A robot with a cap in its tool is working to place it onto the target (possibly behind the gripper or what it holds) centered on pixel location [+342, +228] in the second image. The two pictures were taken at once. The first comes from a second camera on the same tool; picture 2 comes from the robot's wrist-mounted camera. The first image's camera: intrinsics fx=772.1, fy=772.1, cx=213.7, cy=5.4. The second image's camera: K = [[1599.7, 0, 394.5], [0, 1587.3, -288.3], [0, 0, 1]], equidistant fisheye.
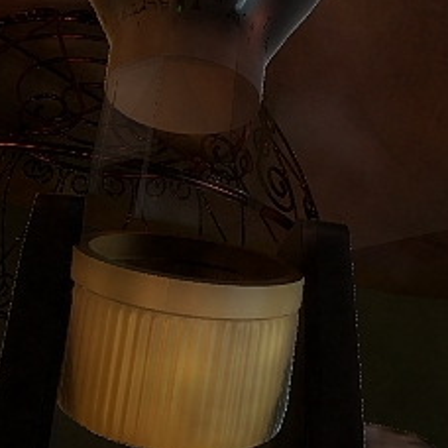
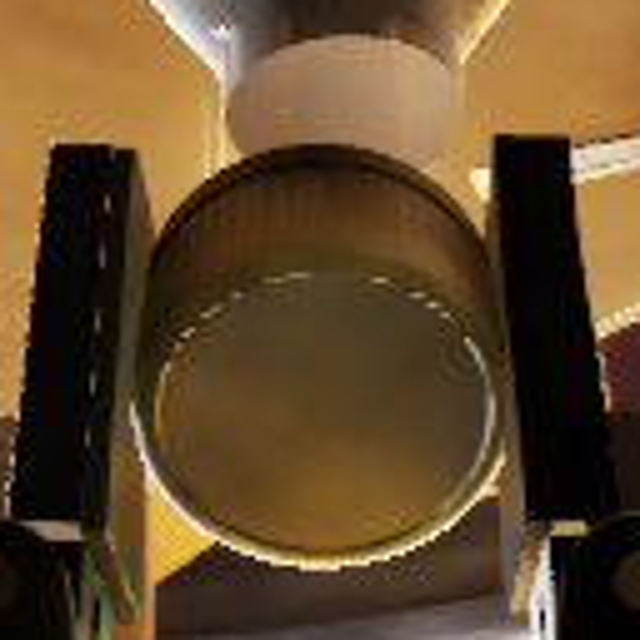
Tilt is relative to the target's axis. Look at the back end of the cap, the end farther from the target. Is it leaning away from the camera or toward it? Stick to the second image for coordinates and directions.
Toward it
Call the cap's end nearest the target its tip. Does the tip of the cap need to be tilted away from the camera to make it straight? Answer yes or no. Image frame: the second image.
no
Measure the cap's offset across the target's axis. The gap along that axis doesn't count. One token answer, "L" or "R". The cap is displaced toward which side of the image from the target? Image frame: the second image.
L
